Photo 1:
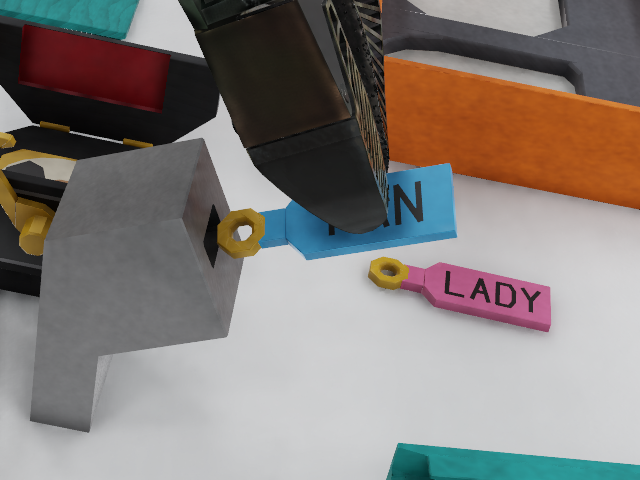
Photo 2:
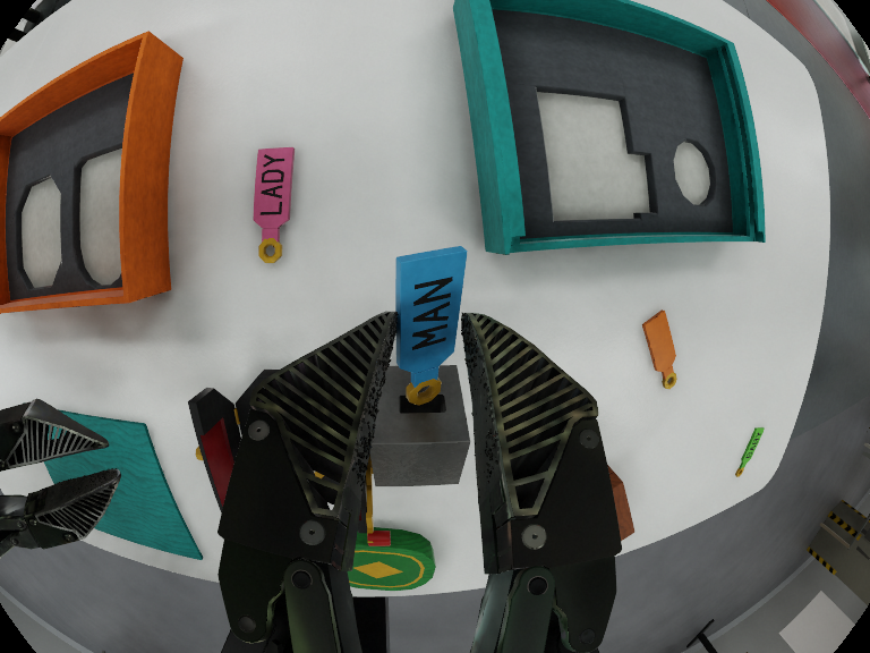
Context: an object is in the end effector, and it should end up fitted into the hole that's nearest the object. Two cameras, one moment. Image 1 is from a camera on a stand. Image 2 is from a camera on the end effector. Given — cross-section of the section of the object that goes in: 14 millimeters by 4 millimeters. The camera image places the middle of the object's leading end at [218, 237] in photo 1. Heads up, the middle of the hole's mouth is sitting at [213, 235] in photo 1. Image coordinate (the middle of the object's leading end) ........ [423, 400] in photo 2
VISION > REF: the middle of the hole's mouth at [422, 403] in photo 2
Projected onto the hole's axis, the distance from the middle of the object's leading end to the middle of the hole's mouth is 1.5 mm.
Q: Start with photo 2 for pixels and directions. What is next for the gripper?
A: Roll the object 22° clockwise, as seen from its tail end. Then push it straight in.
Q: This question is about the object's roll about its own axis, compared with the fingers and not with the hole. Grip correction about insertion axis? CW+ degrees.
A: +28°
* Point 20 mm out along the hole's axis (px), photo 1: [281, 224]
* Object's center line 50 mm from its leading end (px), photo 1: [392, 209]
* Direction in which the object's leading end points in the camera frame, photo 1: [-0.97, 0.15, 0.21]
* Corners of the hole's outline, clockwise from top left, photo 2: [398, 395], [444, 394], [446, 412], [398, 413]
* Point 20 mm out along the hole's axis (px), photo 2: [424, 370]
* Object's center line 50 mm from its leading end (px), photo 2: [429, 300]
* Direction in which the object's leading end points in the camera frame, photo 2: [-0.06, 0.78, 0.63]
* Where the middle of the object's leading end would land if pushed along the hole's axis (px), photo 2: [422, 402]
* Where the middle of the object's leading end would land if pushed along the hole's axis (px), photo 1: [213, 237]
